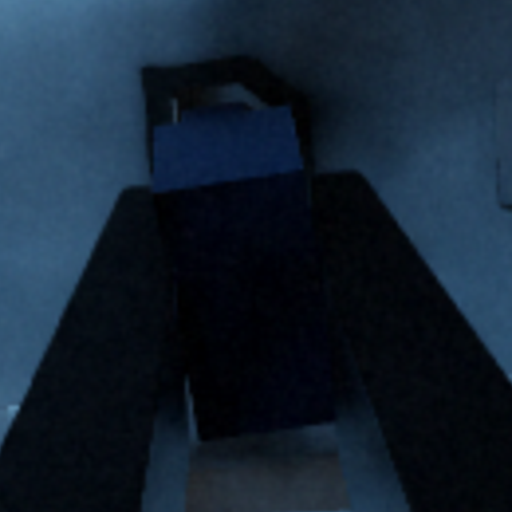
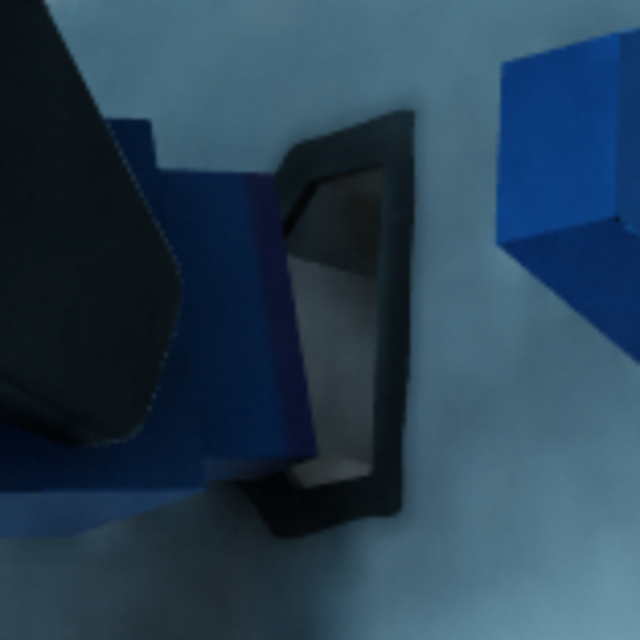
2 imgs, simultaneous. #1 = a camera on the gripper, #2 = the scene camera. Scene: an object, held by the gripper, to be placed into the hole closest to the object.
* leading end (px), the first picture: [237, 188]
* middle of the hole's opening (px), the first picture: [231, 171]
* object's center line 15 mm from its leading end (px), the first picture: [244, 250]
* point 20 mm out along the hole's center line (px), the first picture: [243, 291]
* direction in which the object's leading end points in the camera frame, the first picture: [0.06, -0.19, 0.98]
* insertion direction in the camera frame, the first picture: [0.04, -0.37, 0.93]
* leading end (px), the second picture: [251, 330]
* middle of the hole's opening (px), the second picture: [318, 329]
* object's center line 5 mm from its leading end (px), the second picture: [185, 329]
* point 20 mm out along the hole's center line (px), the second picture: [48, 259]
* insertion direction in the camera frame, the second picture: [0.71, 0.22, 0.67]
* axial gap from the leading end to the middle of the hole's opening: 4.7 mm
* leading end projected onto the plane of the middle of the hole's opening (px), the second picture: [313, 346]
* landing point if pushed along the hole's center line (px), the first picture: [235, 162]
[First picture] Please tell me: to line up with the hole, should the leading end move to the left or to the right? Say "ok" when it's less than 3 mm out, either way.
ok
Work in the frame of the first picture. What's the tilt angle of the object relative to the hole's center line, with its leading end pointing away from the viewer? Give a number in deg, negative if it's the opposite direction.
+11
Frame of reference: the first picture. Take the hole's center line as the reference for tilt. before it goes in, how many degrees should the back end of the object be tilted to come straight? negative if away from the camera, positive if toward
-11°
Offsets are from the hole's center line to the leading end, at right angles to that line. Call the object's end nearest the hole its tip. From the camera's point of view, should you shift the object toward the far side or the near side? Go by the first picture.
The far side
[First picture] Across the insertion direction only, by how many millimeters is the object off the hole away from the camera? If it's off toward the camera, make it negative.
-1.0 mm
